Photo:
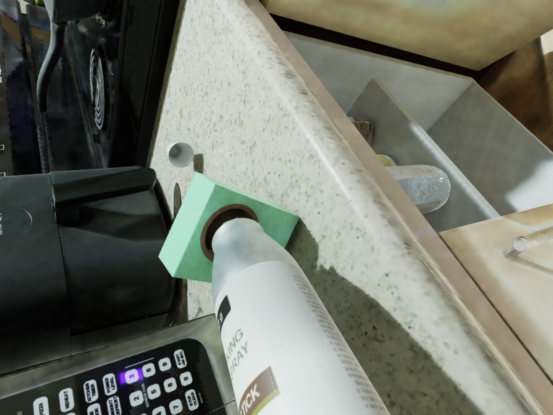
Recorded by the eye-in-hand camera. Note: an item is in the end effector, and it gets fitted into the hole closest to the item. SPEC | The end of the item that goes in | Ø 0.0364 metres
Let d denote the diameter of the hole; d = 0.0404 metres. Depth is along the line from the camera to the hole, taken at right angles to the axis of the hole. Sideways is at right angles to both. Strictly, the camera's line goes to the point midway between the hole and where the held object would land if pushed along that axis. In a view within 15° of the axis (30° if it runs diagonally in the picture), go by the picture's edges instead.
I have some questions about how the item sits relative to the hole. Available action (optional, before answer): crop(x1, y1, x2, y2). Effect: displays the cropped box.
crop(120, 80, 440, 400)
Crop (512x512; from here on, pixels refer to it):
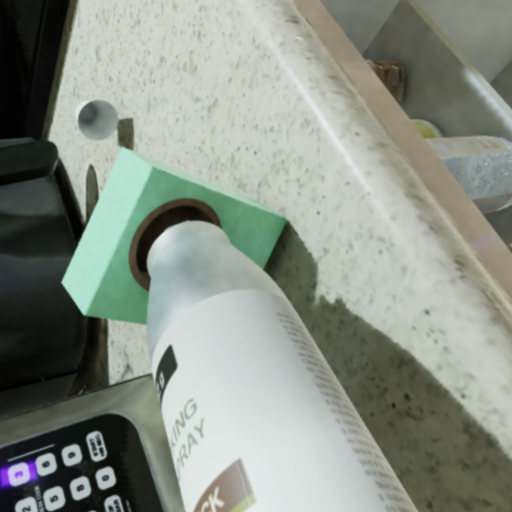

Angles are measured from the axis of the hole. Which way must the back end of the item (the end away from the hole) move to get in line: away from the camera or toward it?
Away from the camera

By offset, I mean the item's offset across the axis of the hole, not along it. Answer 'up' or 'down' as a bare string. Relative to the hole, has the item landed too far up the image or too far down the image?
up

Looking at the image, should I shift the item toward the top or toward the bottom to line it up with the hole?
Shift it toward the bottom of the image.

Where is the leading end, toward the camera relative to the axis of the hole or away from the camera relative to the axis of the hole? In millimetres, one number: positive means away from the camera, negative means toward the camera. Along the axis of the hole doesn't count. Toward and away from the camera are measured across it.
-5

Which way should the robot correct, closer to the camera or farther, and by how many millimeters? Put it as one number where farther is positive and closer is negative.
+5 mm

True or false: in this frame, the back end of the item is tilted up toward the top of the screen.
False

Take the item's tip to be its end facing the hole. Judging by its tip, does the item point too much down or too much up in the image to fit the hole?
up
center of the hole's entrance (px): (177, 247)
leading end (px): (184, 245)
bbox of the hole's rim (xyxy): [136, 205, 216, 287]
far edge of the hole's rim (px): (203, 269)
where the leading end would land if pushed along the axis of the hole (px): (175, 237)
